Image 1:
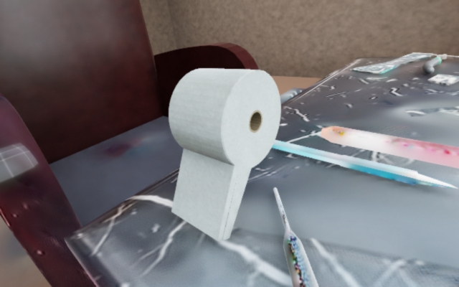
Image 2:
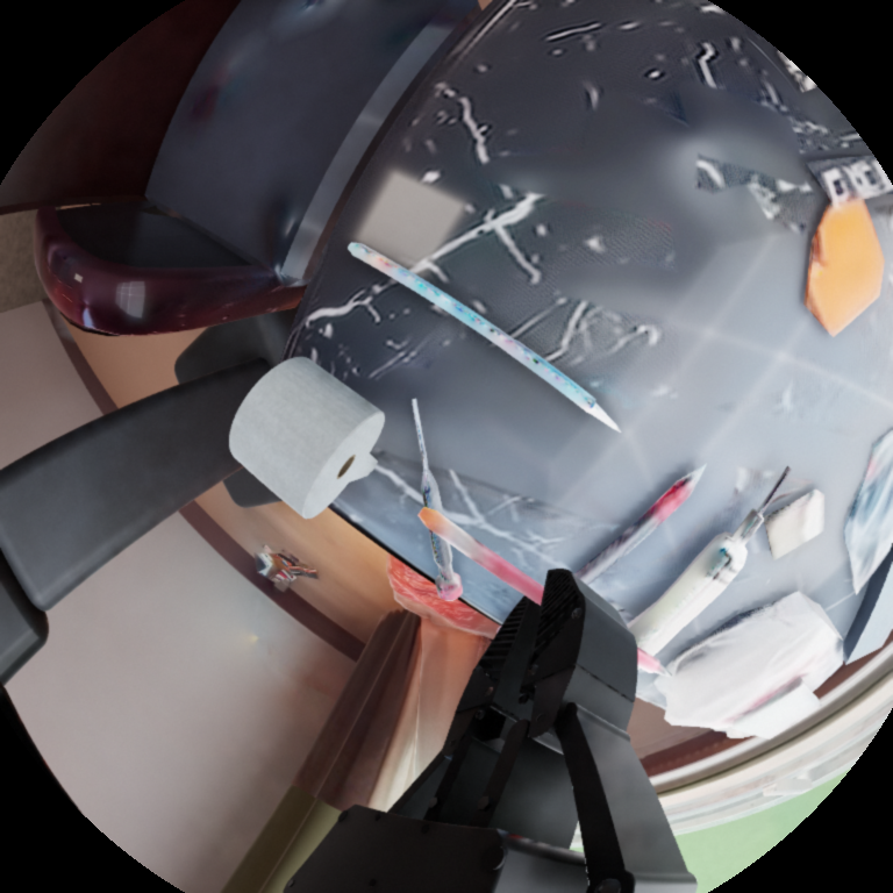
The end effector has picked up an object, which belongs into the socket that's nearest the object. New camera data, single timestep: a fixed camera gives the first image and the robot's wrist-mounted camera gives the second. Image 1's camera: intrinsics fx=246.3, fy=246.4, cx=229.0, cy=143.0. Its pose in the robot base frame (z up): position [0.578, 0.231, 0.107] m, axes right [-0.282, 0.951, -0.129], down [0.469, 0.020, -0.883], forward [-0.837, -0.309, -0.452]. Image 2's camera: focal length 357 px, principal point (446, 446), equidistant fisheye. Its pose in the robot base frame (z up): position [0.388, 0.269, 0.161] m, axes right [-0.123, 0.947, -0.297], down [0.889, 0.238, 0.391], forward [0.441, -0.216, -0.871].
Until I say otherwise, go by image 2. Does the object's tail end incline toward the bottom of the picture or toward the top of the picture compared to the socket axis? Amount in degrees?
Down, 1°
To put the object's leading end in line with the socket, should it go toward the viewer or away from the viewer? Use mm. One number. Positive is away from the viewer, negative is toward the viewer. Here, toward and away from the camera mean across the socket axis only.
2
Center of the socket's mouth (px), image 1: (255, 121)
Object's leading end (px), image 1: (322, 132)
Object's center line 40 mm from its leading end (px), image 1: (435, 153)
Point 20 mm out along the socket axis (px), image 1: (290, 128)
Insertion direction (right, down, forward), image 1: [-0.75, -0.21, 0.62]
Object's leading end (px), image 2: (421, 510)
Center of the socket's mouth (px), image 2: (346, 467)
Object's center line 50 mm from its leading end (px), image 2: (521, 582)
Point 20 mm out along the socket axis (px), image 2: (386, 497)
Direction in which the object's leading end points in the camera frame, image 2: [-0.80, -0.60, 0.01]
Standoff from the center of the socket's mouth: 34 mm
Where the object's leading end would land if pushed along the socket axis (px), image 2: (350, 459)
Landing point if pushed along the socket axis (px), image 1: (260, 120)
